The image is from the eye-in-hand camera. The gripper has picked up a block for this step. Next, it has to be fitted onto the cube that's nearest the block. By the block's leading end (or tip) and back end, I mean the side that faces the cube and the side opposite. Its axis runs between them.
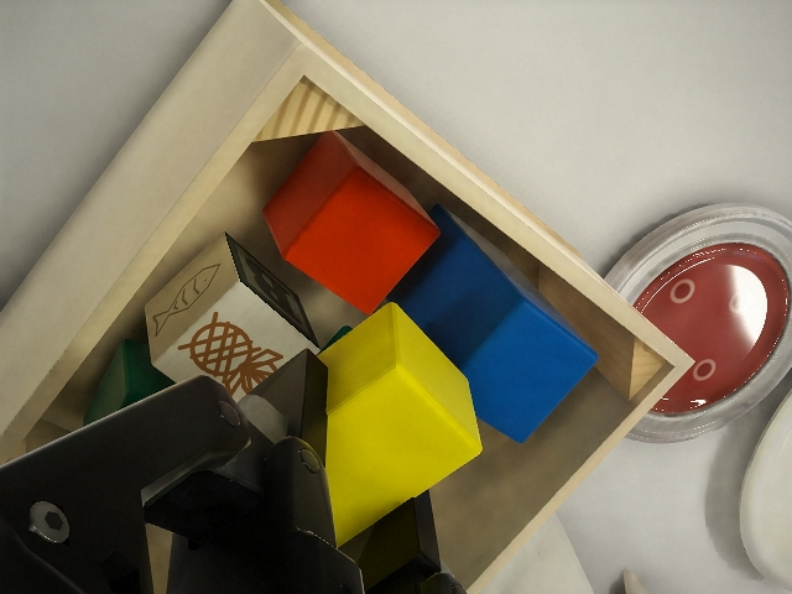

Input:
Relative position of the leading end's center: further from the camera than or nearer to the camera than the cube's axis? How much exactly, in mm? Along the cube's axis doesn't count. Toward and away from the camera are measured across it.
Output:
8 mm further

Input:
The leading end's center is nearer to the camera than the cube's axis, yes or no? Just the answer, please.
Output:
No

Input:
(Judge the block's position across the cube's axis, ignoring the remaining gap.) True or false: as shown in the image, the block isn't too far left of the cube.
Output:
True

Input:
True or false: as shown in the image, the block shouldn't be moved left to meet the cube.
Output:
False

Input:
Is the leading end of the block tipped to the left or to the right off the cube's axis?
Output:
Right

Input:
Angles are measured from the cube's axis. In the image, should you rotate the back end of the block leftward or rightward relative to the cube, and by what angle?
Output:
Rightward, 13°

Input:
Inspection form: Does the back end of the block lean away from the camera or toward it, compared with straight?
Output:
The back end leans 6° toward the camera.

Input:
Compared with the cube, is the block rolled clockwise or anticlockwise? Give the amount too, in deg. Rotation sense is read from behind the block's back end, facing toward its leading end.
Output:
0°

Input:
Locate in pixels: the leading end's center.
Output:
[332, 414]

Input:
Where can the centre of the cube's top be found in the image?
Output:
[238, 358]

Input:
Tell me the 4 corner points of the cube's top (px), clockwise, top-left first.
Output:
[147, 364], [240, 278], [324, 351], [237, 430]

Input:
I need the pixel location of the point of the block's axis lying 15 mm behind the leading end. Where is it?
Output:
[331, 452]

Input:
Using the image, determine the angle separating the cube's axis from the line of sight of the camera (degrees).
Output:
33

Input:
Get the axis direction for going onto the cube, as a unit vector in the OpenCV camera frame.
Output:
[-0.30, -0.46, 0.84]

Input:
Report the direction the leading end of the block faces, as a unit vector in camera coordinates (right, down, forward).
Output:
[-0.06, -0.45, 0.89]

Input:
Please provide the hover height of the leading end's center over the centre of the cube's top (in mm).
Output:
24

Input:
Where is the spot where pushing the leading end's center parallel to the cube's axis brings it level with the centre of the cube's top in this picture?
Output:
[309, 361]
